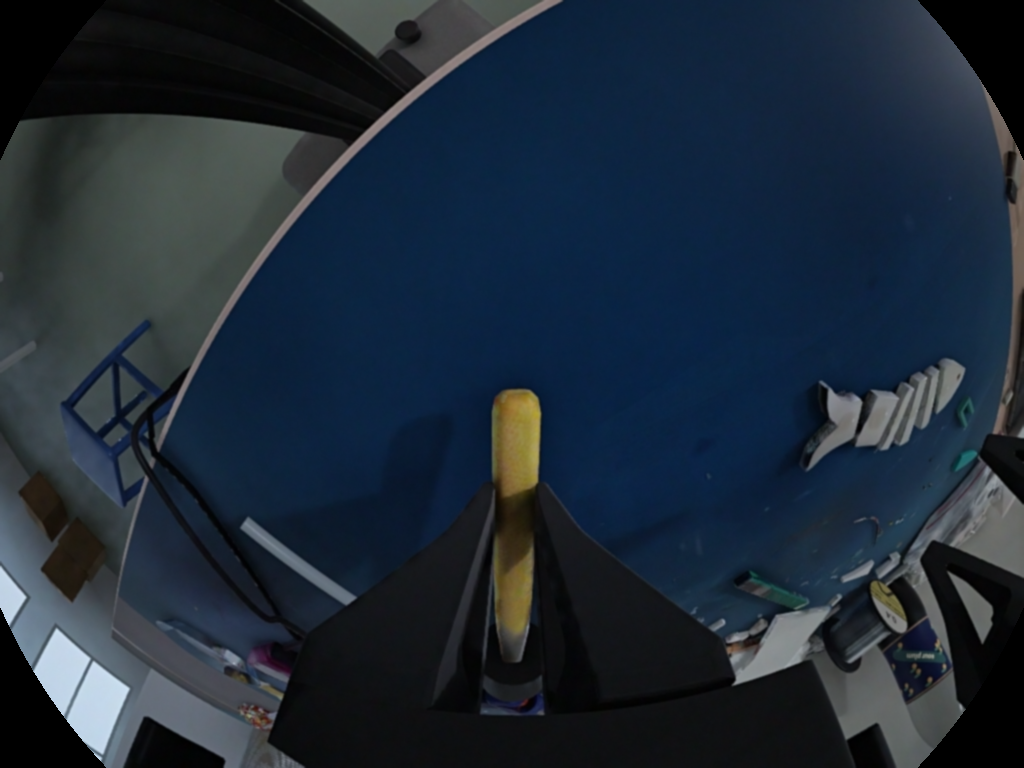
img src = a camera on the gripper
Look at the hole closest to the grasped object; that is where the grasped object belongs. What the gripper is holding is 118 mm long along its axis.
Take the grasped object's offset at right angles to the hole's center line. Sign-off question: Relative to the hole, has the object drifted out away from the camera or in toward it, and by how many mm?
In toward the camera, 4.6 mm
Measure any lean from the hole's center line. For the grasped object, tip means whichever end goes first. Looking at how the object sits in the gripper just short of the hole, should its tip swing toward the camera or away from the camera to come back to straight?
Its tip should swing 13° away from the camera.
